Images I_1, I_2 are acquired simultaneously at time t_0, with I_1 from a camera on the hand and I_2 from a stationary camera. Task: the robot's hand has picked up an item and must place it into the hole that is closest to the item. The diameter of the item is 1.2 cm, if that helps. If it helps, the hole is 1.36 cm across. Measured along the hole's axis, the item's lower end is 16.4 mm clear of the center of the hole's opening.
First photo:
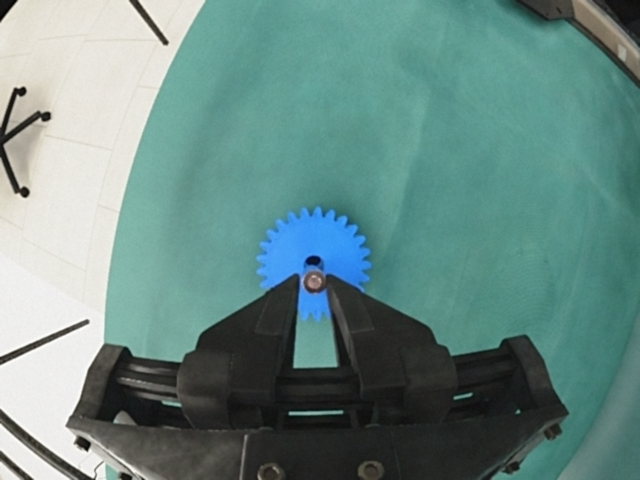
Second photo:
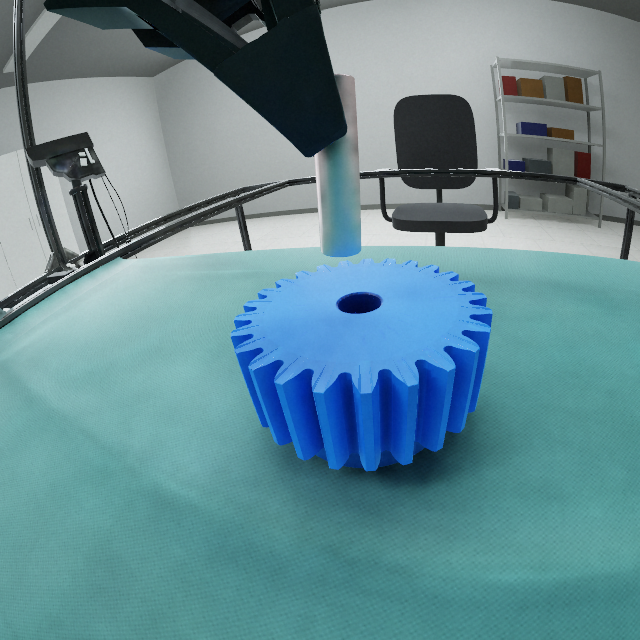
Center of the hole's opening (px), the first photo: [314, 265]
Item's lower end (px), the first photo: [311, 274]
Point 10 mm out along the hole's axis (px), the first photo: [314, 267]
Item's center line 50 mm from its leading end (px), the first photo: [314, 282]
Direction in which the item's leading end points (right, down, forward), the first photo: [-0.05, 0.04, 1.00]
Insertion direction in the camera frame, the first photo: [-0.04, -0.04, 1.00]
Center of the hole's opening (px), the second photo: [359, 302]
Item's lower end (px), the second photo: [341, 251]
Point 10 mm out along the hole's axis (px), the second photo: [356, 272]
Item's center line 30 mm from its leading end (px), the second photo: [336, 148]
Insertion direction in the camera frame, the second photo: [0.14, 0.86, 0.49]
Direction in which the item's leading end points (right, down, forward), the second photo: [0.06, 0.86, 0.51]
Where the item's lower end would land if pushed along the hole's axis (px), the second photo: [347, 300]
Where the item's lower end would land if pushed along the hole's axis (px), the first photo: [311, 270]
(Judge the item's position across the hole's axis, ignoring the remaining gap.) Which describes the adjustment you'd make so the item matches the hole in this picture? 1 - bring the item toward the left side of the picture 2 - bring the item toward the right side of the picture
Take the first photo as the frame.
2
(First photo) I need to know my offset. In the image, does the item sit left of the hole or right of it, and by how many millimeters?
Left of it, 2.0 mm
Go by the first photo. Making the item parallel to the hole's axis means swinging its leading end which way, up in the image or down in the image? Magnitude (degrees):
Up, 5°
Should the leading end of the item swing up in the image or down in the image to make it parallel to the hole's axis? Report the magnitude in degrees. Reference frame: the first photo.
Up, 5°
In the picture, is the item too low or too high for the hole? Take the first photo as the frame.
It's too low in the picture.
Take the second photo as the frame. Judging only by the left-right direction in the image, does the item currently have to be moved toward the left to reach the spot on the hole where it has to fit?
No
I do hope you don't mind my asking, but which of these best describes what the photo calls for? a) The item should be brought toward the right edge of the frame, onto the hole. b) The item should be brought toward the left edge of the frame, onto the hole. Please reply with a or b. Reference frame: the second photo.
a
